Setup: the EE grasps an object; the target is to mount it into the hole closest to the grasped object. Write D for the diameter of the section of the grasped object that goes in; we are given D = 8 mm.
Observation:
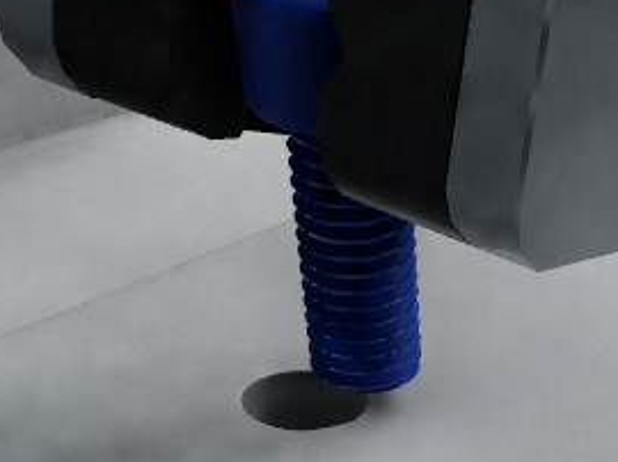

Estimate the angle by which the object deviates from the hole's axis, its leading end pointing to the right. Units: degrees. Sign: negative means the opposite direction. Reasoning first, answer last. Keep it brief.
Leading end at (366, 365)
20 mm back along its center line: (346, 102)
If it were straight, that would be at (360, 92)
The difference has a component of 15.2 px to the left
At about 15.7 px/mm, that's 15.2 / 15.7 = 1.0 mm
Its rear end leans asin(1.0 / 20) = 3° that way, so its leading end points to the right
So: 3
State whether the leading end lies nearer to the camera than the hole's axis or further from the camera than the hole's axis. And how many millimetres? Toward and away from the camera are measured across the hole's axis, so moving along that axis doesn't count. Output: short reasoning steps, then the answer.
Leading end at (366, 365), hole at (304, 398)
Gap along the axis ≈ 2.3 mm
Pushed straight in, it lands at (367, 393)
Its miss has a component of 6.2 px further from the camera
Scale that way ≈ 6.53 px/mm
Offset = 6.2 / 6.53 = 0.9 mm
So: further, 0.9 mm
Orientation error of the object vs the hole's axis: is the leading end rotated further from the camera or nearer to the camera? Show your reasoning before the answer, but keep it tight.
Leading end at (366, 365)
20 mm back along its center line: (346, 102)
If it were straight, that would be at (360, 92)
The difference has a component of 9.2 px nearer to the camera
At about 5.15 px/mm, that's 9.2 / 5.15 = 1.8 mm
Its rear end leans asin(1.8 / 20) = 5° that way, so its leading end points further from the camera
So: further
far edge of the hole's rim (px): (304, 370)
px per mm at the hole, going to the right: 14.0
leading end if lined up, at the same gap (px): (303, 370)
